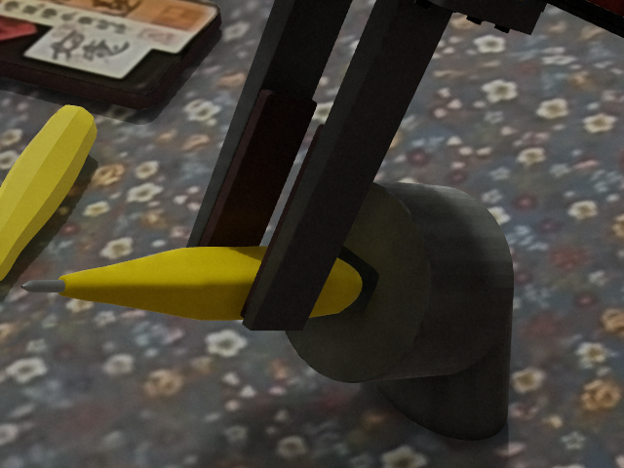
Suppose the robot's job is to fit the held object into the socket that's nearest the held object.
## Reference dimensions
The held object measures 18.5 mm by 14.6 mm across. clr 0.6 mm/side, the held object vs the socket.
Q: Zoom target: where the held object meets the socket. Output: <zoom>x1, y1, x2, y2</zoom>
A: <zoom>140, 170, 400, 430</zoom>
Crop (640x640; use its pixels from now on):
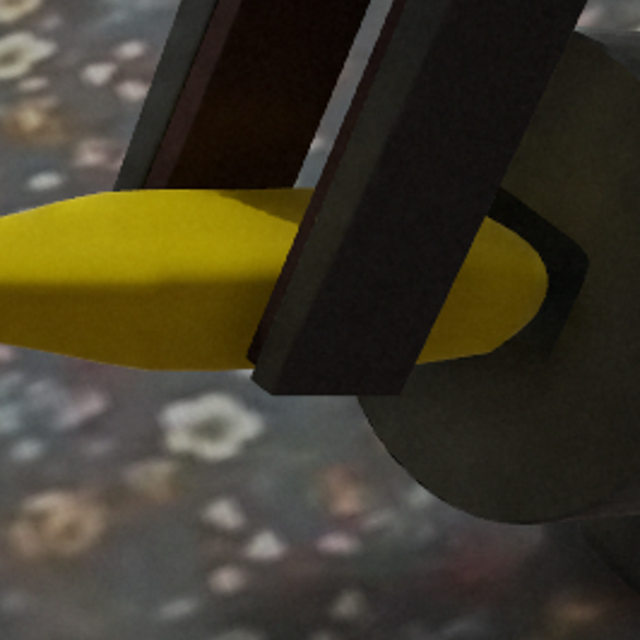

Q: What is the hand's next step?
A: It's lined up and straight, so push it straight in.

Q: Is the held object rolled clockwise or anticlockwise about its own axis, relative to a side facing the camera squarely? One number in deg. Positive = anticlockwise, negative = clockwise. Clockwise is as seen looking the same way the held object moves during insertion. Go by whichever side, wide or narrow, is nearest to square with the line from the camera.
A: -33

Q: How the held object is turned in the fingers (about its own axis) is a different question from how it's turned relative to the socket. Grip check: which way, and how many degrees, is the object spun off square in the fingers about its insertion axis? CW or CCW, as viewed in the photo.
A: CW 4°

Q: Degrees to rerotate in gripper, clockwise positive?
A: -4°
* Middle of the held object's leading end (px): (505, 274)
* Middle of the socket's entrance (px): (511, 272)
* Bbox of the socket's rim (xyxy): [430, 171, 595, 375]
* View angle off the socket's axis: 40°
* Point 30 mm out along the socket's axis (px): (334, 272)
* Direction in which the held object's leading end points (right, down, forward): [0.66, 0.02, 0.75]
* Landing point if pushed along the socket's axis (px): (512, 274)
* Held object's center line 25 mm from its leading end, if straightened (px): (358, 275)
